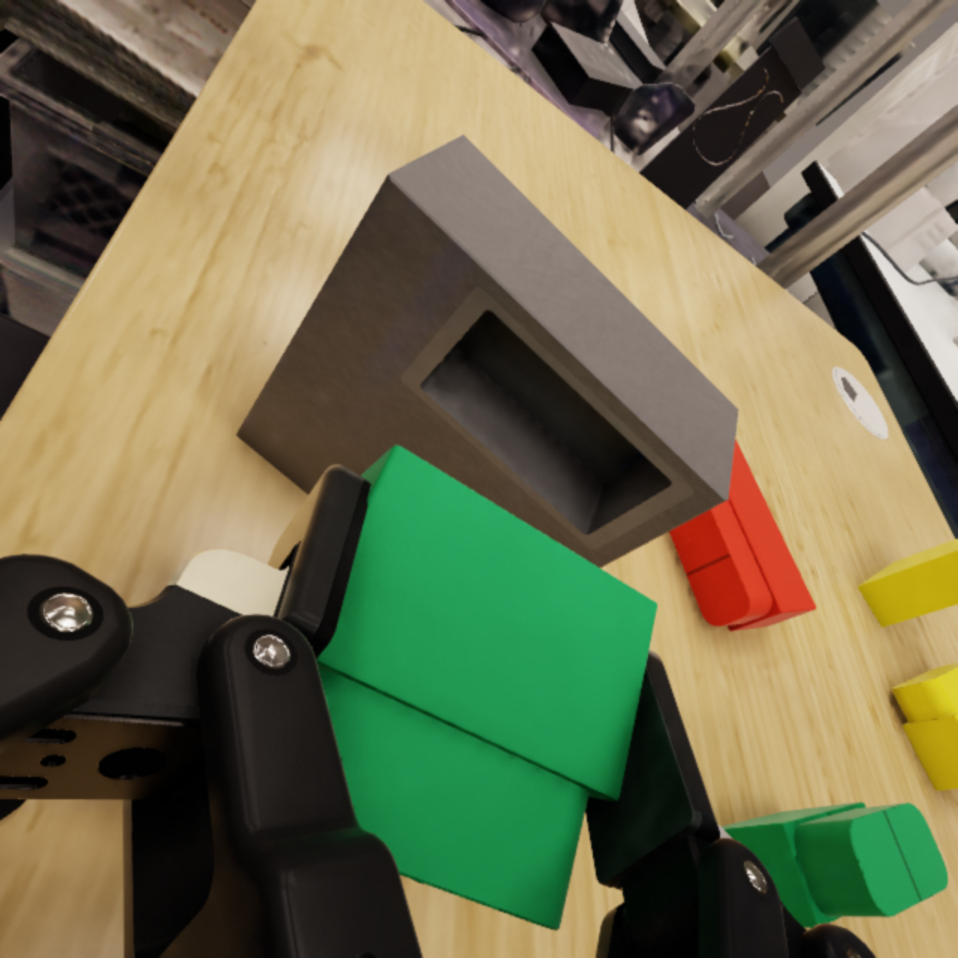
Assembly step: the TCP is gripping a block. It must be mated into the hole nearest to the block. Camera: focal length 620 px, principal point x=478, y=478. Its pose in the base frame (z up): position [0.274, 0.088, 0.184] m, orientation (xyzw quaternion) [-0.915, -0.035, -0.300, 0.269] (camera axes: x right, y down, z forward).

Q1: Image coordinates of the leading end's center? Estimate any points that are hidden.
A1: x=496, y=547

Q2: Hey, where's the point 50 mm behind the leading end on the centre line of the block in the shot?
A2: x=405, y=806

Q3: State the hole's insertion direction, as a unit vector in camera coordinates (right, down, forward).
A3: [0.36, -0.60, 0.72]

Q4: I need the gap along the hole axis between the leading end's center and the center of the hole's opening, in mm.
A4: 46 mm

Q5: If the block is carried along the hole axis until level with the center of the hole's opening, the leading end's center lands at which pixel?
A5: x=556, y=428

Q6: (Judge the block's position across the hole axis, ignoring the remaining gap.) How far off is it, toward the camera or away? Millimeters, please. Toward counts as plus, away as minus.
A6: +4 mm

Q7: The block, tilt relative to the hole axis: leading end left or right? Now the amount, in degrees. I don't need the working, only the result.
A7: Left, 6.9 deg

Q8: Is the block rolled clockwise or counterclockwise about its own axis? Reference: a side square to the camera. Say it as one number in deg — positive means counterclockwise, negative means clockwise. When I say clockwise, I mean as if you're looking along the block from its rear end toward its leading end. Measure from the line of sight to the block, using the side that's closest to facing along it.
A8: -24.6

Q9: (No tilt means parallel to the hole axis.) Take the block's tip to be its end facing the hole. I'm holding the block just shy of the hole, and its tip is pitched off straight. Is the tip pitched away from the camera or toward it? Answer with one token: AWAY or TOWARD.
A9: TOWARD

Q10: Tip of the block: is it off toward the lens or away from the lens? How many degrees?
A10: Toward the lens, 16.9°

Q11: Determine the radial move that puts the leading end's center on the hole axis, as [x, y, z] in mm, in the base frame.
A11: [-1.2, 0.8, -4.3]

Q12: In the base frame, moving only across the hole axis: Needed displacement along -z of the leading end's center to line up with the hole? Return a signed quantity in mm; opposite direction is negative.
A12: 4

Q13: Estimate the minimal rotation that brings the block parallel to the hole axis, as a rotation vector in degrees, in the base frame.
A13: [-11, 7, -12]
